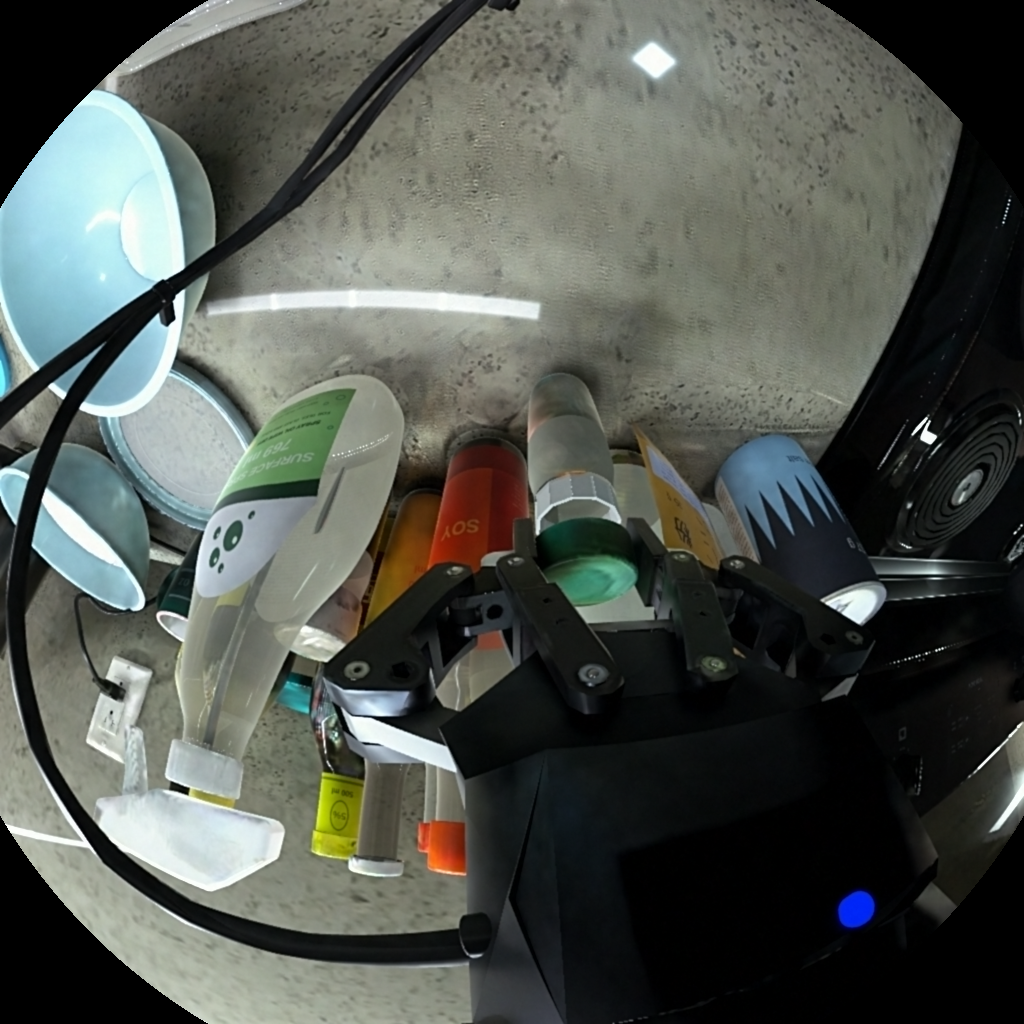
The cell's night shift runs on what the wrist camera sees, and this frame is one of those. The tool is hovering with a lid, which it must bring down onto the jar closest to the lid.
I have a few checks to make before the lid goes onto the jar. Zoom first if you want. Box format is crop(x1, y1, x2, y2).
crop(460, 460, 630, 630)
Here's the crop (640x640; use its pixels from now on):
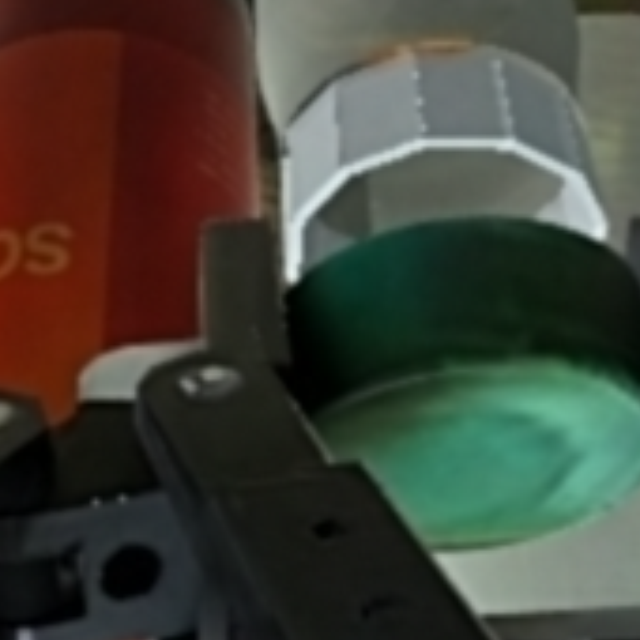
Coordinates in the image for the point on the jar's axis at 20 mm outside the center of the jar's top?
(464, 395)
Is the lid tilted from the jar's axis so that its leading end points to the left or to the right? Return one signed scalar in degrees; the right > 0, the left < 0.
0
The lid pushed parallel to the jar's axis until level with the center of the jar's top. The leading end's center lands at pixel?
(443, 248)
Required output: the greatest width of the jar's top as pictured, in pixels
321
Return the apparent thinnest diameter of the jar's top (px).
209
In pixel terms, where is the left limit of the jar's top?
(286, 272)
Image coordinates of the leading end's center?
(454, 329)
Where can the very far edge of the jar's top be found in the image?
(458, 348)
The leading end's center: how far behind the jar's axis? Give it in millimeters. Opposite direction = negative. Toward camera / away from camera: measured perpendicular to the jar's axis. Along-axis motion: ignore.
-0.6
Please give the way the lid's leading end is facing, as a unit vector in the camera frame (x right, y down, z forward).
[-0.01, -0.77, 0.63]
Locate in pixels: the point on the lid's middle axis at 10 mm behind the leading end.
(464, 408)
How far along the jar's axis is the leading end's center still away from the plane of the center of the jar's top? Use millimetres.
11.6 mm
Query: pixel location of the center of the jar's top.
(446, 251)
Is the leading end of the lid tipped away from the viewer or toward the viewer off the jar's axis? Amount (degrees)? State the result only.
4 degrees toward
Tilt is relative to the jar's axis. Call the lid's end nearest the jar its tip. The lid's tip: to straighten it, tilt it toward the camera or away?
Away, by 4°.
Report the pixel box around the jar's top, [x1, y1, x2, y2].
[285, 137, 604, 349]
